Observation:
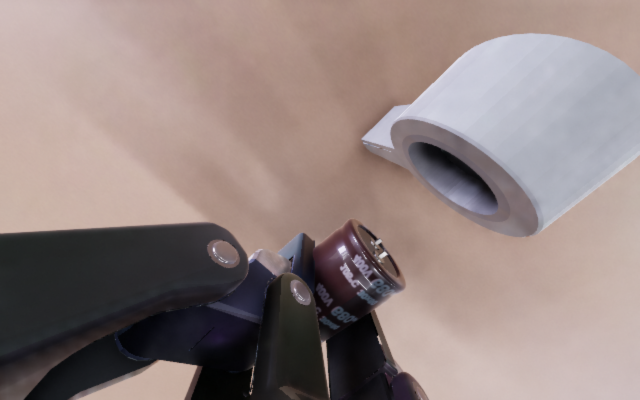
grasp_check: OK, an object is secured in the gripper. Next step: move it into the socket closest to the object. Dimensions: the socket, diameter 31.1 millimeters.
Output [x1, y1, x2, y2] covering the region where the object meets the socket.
[270, 110, 560, 400]
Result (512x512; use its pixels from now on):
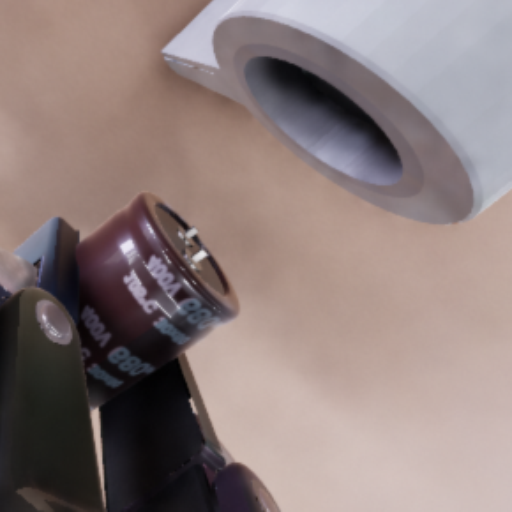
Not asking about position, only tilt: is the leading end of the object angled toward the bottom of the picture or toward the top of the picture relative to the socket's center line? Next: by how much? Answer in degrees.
Down, 4°
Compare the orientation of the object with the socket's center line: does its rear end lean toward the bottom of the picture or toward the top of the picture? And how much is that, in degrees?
Up, 4°
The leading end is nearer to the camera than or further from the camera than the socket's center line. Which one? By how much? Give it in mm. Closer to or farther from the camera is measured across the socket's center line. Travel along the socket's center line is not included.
Further, 7 mm
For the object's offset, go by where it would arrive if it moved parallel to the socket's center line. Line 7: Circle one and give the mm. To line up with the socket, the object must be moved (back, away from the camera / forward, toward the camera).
Forward, toward the camera, 7 mm
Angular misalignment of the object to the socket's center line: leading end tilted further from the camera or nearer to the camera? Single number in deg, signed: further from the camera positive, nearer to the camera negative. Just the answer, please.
-7
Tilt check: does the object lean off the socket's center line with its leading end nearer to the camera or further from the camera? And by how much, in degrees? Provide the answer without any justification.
Nearer, 7°
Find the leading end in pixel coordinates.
(200, 238)
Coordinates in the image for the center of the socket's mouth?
(311, 121)
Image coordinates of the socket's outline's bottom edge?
(390, 184)
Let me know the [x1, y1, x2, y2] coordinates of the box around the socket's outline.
[244, 56, 402, 185]
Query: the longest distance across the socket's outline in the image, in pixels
192 px
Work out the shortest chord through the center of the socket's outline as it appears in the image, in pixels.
67 px
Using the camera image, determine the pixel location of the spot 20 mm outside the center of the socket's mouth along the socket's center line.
(225, 196)
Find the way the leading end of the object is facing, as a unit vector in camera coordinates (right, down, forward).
[0.71, -0.65, -0.27]
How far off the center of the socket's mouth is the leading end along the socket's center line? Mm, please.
29 mm
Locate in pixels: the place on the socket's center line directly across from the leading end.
(188, 229)
